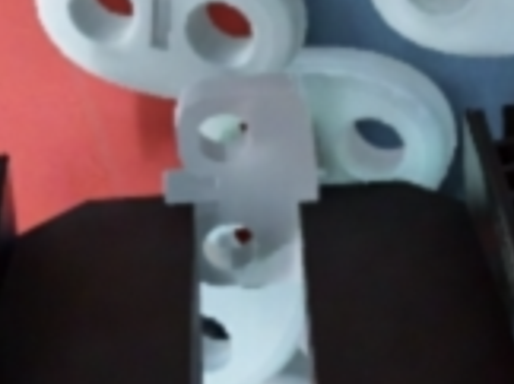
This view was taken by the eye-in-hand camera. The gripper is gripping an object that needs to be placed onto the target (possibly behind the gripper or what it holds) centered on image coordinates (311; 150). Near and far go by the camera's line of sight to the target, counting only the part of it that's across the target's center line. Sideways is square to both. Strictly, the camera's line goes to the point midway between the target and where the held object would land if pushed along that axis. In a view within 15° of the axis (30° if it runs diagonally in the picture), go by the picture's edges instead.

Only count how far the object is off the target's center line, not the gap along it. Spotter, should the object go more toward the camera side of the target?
Yes
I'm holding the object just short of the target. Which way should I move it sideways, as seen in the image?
Right.
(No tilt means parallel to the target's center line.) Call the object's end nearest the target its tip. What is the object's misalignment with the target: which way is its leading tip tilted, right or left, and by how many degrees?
Left, 17 degrees
